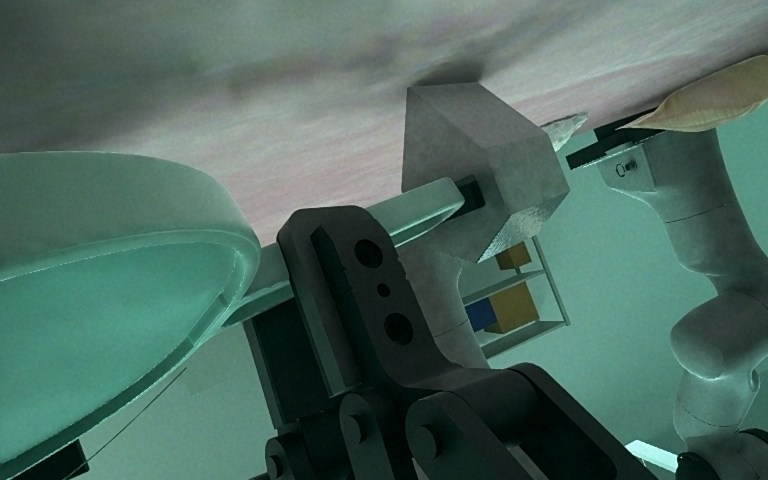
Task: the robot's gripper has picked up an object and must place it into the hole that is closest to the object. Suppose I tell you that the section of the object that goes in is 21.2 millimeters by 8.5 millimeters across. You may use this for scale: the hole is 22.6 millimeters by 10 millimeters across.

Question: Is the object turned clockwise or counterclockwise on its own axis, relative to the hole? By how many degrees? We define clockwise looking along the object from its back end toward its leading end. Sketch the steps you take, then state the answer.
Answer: Across its leading end, its midline runs from (440, 188) to (456, 211)
Matched to the hole, that would run from (442, 187) to (453, 213)
So it's rolled about 13° counterclockwise
So: Counterclockwise, 13°
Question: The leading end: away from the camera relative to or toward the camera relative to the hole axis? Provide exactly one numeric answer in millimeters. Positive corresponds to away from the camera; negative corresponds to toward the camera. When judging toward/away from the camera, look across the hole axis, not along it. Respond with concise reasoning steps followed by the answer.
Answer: Leading end at (448, 200), hole at (451, 201)
Gap along the axis ≈ 0.8 mm
Pushed straight in, it lands at (449, 199)
Its miss has a component of 0.8 px away from the camera
Scale that way ≈ 2.66 px/mm
Offset = 0.8 / 2.66 = 0.3 mm
So: 0.3
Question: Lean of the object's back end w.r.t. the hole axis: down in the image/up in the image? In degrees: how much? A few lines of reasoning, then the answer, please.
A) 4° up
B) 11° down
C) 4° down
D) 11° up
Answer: Leading end at (448, 200)
50 mm back along its center line: (325, 254)
If it were straight, that would be at (325, 240)
The difference has a component of 13.5 px down in the image
At about 4.18 px/mm, that's 13.5 / 4.18 = 3.2 mm
Its back end leans asin(3.2 / 50) = 4° that way, so its leading end points up in the image
So: C
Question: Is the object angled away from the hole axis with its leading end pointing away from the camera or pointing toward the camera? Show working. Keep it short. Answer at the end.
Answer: If it were straight, the object would be seen about 38° from end-on
It's seen about 40° from end-on
Its back end leans 40 - 38 = 2° away from the camera, so its leading end points toward the camera
So: Toward
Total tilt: 4°
